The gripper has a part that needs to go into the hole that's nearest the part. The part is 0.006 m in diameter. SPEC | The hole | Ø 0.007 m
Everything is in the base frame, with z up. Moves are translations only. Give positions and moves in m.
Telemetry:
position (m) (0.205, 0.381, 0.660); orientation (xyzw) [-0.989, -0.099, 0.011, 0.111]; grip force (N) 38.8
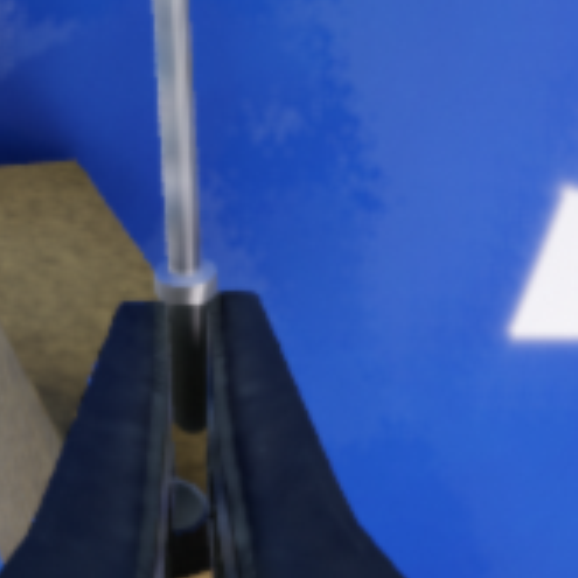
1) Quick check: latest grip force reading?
38.8 N
